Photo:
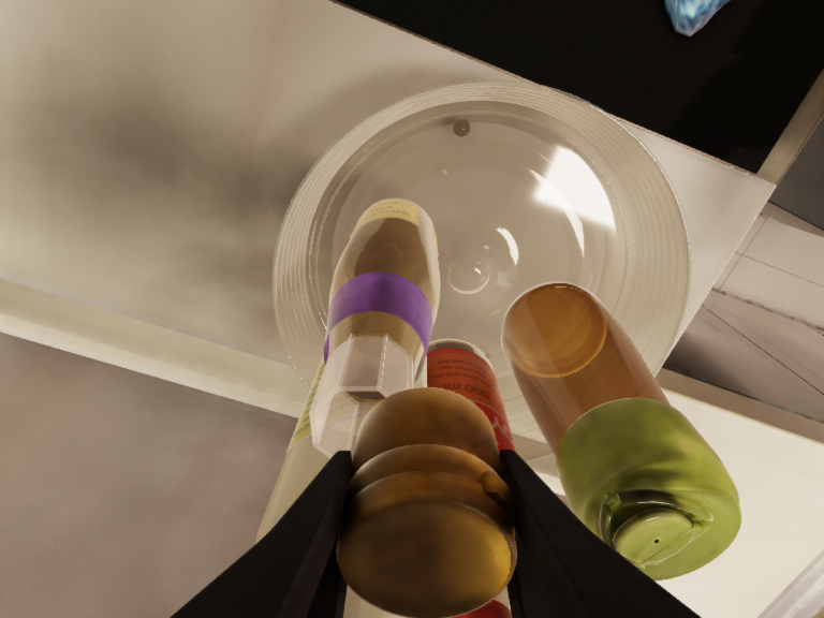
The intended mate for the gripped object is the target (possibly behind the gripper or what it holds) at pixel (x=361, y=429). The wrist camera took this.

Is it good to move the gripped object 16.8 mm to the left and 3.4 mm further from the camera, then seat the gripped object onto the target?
Yes. It's already straight, so go ahead.
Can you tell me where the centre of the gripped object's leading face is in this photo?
(426, 443)
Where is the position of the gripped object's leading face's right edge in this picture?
(494, 449)
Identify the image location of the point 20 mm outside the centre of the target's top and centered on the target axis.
(351, 485)
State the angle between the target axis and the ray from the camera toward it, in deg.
38.2 degrees
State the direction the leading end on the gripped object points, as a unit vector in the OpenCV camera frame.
[0.03, -0.41, 0.91]
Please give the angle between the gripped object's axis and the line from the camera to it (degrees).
39.6 degrees
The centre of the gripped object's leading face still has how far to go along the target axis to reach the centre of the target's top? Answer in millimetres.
7.9 mm
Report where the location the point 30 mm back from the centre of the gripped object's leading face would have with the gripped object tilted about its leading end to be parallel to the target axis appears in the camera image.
(427, 548)
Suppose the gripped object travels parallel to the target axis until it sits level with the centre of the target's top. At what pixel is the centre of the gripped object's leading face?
(425, 424)
